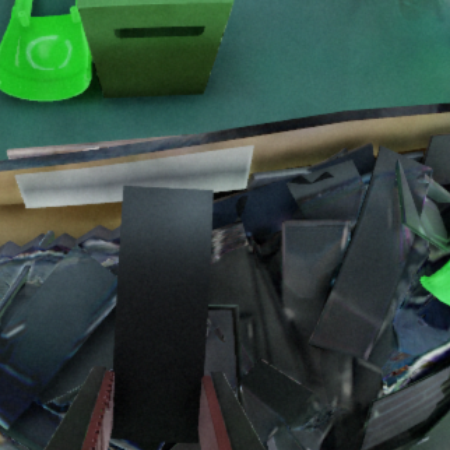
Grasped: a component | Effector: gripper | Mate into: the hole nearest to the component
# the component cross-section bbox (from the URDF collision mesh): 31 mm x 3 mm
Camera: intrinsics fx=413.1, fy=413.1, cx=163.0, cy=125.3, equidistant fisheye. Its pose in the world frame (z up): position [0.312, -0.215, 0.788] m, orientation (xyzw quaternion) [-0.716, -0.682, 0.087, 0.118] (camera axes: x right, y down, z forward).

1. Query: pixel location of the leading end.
(168, 188)

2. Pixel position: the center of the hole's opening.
(159, 32)

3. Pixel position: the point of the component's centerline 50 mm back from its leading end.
(160, 331)

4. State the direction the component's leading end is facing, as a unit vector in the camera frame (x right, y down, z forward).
[0.05, -0.96, 0.27]

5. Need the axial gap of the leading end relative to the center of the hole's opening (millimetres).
63 mm

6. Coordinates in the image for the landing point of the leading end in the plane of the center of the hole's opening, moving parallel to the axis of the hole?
(159, 28)

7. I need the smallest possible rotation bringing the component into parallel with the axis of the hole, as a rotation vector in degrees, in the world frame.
[0, -1, 6]

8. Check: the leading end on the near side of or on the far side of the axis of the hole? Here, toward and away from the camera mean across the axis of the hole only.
Near side

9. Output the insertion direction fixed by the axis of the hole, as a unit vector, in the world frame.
[-1.00, 0.00, 0.00]

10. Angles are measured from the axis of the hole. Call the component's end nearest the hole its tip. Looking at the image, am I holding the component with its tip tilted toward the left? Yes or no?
No

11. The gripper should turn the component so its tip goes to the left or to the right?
So the tip goes to the left.

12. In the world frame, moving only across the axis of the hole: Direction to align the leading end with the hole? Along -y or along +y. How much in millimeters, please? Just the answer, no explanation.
0 mm

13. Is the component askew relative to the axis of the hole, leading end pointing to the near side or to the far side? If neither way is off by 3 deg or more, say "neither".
neither

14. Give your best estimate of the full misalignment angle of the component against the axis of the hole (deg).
6 deg
